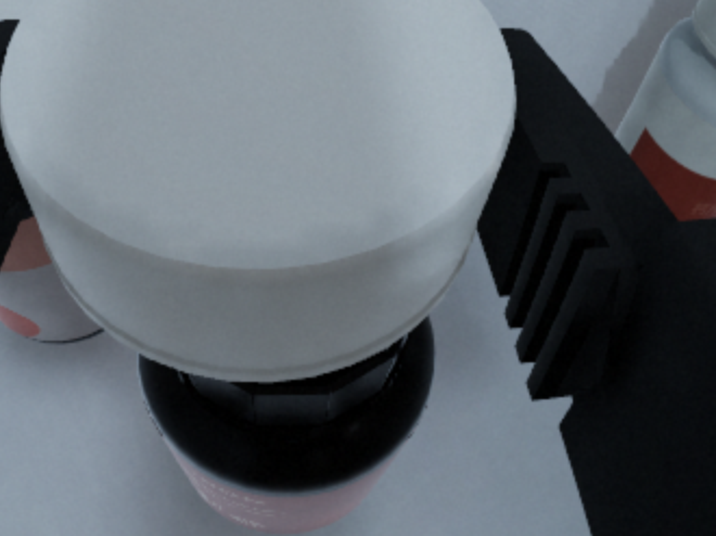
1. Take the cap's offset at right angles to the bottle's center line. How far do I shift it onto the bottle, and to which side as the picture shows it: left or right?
4.1 mm to the right
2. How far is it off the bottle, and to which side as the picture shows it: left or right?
4.1 mm to the left
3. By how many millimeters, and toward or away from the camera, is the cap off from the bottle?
6.3 mm toward the camera.
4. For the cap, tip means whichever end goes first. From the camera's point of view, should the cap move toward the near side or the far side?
Toward the far side.
